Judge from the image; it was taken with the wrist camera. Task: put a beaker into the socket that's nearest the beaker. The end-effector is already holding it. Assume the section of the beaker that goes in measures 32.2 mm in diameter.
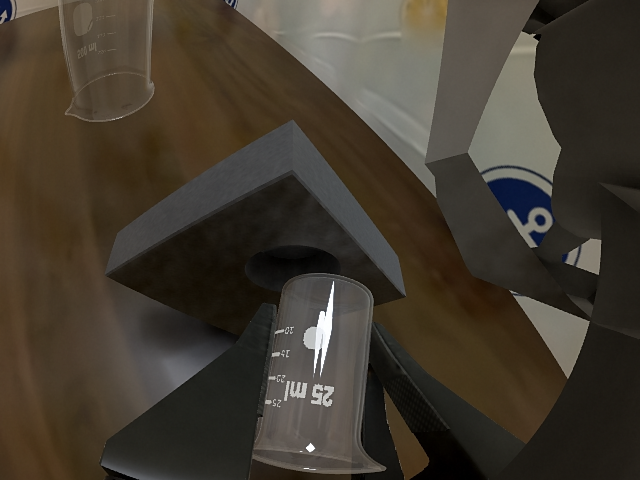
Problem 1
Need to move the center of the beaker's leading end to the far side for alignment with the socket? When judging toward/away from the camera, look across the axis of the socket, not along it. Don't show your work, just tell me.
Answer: no

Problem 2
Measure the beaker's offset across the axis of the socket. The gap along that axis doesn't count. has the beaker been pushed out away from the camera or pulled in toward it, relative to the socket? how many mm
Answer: pushed out away from the camera, 4.6 mm

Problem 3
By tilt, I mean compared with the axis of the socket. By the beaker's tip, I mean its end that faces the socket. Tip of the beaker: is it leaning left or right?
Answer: Right.

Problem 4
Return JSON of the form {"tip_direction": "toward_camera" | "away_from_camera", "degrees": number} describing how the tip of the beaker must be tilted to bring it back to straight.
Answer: {"tip_direction": "away_from_camera", "degrees": 4}

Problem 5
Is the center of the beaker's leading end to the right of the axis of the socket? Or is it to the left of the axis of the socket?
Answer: right
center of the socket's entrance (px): (292, 271)
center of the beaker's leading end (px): (328, 289)
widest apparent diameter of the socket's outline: 96 px
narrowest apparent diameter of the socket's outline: 47 px
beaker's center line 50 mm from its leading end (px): (308, 433)
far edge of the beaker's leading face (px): (328, 303)
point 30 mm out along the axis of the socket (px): (294, 355)
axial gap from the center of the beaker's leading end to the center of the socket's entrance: 5.2 mm
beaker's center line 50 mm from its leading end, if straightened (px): (339, 434)
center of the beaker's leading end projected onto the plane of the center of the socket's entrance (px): (327, 276)
